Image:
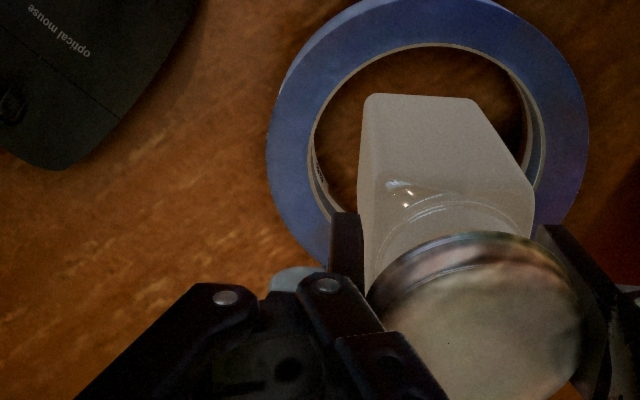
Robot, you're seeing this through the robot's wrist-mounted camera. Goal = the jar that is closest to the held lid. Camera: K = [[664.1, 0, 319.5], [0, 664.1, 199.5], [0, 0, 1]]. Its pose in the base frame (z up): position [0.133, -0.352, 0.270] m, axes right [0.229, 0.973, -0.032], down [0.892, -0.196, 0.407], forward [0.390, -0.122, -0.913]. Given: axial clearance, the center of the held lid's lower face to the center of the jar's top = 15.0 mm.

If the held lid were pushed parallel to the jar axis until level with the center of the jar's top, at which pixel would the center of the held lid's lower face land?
[455, 279]
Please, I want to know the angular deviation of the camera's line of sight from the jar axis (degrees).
34
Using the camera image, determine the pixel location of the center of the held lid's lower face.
[466, 316]
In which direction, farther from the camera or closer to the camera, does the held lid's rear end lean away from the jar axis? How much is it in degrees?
9° farther
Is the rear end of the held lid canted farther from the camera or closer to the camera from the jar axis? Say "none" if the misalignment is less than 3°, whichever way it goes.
farther
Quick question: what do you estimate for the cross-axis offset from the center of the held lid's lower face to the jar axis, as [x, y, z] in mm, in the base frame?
[4.9, 0.2, 0.0]
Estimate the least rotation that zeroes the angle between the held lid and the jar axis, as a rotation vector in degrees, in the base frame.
[0, -9, 0]
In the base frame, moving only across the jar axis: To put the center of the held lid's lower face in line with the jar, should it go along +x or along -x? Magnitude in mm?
4.9 mm +x
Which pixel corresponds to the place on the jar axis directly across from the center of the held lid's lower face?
[471, 334]
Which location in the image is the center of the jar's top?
[459, 297]
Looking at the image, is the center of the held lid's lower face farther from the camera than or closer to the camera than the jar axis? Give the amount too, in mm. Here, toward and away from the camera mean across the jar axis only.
4.9 mm closer
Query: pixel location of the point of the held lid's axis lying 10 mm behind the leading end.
[476, 350]
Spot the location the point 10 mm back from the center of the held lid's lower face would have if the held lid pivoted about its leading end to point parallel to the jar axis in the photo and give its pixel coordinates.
[475, 344]
